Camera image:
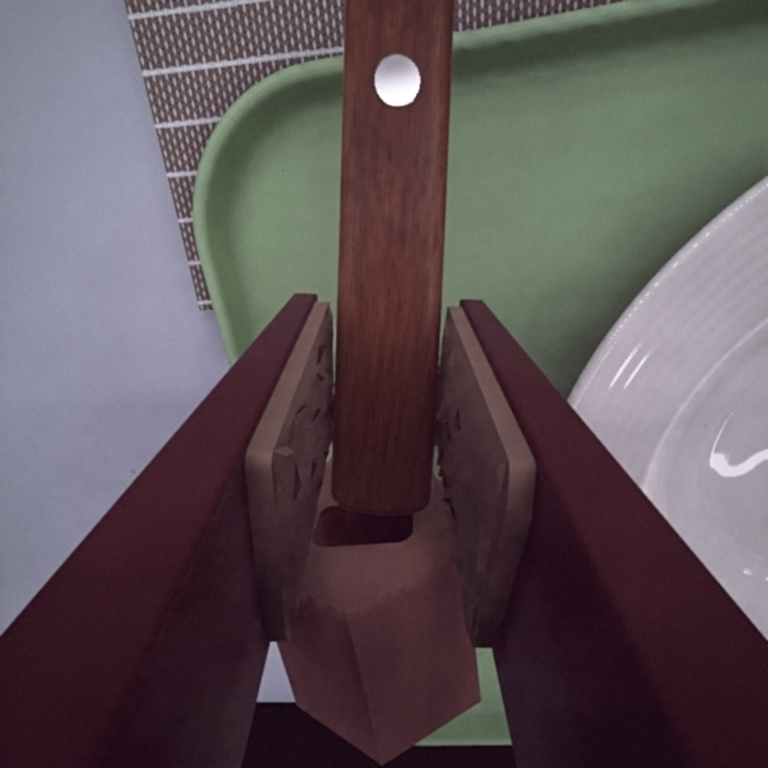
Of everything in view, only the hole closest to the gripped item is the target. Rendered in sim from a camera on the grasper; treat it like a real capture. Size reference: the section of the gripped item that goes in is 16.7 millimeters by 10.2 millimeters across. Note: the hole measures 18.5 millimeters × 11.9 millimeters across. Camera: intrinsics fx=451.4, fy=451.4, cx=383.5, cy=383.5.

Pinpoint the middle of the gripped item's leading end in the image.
(381, 505)
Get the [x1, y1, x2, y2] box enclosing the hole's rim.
[308, 499, 413, 548]
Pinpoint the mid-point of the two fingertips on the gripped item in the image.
(385, 369)
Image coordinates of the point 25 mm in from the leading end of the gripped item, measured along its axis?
(386, 363)
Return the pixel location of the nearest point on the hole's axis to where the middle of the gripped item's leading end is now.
(358, 494)
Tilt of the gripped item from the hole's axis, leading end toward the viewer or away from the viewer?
Toward
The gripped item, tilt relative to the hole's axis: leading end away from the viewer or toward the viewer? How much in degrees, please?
5.4° toward
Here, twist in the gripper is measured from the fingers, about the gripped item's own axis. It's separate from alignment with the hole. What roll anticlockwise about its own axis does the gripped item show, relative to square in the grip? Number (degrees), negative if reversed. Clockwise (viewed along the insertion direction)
-1.0
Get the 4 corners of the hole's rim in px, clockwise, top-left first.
(322, 506), (413, 499), (412, 541), (308, 548)
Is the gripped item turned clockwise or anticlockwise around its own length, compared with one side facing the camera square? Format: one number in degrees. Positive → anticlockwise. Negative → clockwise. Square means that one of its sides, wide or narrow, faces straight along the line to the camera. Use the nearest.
0.0
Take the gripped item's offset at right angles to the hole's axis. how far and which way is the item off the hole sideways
4 mm right
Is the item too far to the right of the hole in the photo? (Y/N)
Y
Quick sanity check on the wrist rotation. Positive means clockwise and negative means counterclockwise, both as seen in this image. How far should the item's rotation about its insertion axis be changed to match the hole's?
4.0°
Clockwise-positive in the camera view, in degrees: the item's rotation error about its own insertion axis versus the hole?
-4.0°
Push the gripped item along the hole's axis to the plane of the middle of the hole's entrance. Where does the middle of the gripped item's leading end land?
(386, 534)
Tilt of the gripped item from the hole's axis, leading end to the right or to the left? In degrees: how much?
11.2° left
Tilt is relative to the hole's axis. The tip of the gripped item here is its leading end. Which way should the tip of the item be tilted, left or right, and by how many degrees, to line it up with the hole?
Right, 11.2 degrees
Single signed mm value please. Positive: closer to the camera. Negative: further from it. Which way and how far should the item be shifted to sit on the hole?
-5
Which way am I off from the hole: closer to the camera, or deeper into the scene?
Closer to the camera.
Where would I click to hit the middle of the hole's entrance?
(363, 522)
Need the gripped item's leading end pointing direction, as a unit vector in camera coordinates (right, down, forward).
[-0.03, 0.97, 0.25]
